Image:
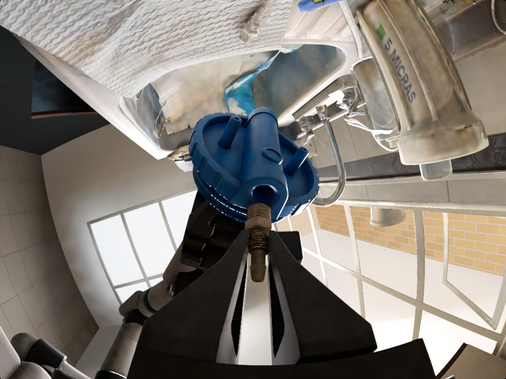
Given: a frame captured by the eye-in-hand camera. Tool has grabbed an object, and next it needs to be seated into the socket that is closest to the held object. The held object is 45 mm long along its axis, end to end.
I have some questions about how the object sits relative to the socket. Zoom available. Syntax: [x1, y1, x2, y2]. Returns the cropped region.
[190, 160, 330, 300]
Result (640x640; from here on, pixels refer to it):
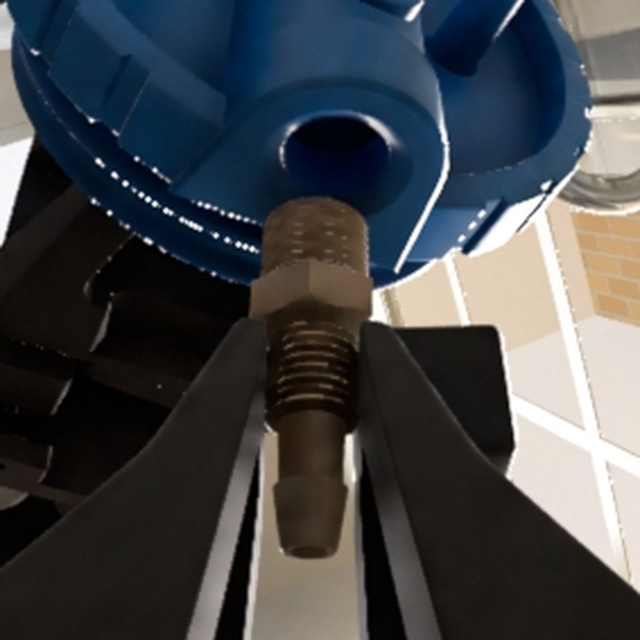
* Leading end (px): x=315, y=227
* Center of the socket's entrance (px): x=335, y=168
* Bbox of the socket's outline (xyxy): [266, 115, 404, 216]
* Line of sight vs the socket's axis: 43.4 degrees
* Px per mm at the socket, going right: 8.0
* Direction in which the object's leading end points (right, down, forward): [0.03, -0.70, 0.71]
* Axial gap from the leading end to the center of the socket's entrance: 1.7 mm
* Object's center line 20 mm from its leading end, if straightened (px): x=313, y=352
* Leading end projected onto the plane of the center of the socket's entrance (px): x=315, y=218

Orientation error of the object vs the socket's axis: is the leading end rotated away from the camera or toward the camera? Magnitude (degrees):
3.3 degrees toward

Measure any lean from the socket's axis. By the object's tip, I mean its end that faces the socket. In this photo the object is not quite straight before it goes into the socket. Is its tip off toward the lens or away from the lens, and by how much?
Toward the lens, 3.3°

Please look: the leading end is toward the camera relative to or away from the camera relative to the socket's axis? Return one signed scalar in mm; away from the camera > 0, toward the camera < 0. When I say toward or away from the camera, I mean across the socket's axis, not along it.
9.1

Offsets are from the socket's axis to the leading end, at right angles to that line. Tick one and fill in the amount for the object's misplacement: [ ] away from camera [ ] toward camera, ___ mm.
Away from camera, 9.1 mm
